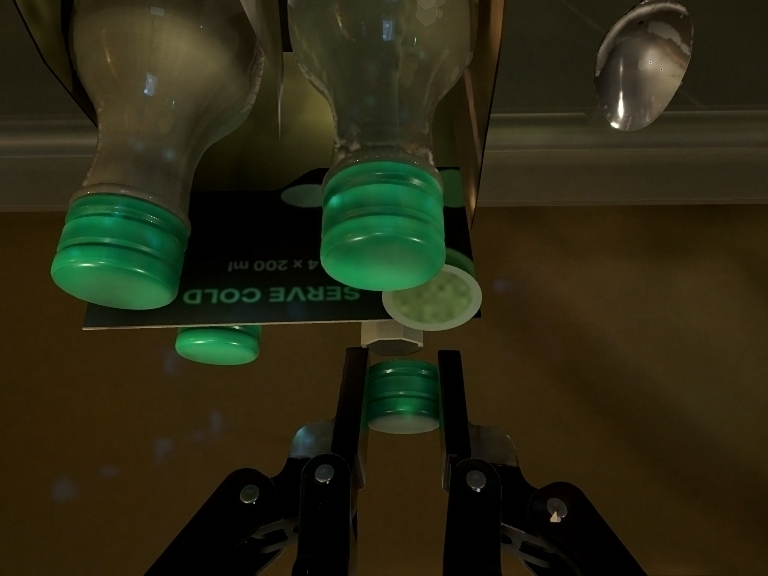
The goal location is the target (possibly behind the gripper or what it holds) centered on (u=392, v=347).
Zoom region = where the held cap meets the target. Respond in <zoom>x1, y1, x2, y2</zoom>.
<zoom>310, 310, 440, 440</zoom>
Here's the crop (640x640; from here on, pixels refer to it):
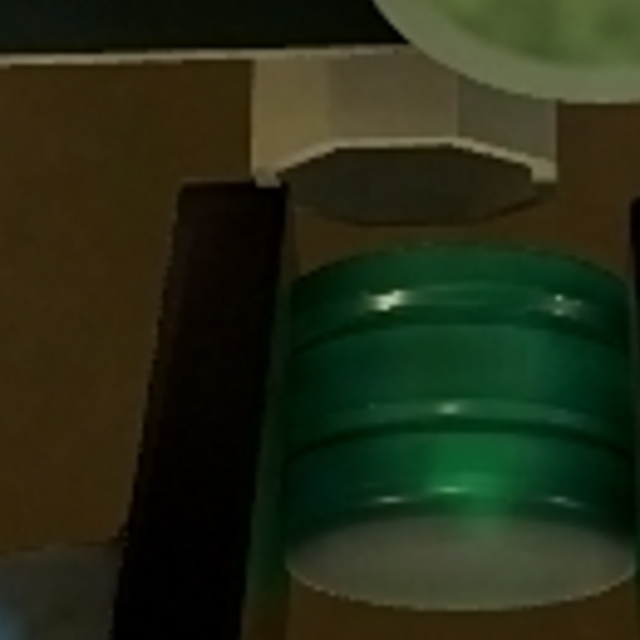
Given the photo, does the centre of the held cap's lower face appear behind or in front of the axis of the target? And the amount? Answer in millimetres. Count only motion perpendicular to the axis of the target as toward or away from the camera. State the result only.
Behind, 12.1 mm
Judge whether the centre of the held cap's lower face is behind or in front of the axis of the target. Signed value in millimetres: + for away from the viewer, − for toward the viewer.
+12.1
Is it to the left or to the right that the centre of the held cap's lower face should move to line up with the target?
Left
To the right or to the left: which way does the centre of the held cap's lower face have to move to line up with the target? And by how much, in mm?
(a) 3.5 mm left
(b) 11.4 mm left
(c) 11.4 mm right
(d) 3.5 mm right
a
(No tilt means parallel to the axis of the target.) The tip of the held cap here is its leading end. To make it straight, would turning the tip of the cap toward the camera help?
Yes
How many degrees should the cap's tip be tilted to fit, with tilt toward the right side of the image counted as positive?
-2°
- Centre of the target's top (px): (405, 185)
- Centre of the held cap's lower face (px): (459, 311)
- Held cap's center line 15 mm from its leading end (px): (457, 531)
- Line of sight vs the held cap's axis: 69°
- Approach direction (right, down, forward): [0.00, -0.91, 0.41]
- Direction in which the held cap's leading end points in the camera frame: [0.03, -0.85, 0.52]
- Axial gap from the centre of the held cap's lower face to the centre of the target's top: 5.1 mm
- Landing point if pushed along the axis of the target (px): (458, 238)
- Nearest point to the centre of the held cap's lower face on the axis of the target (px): (406, 263)
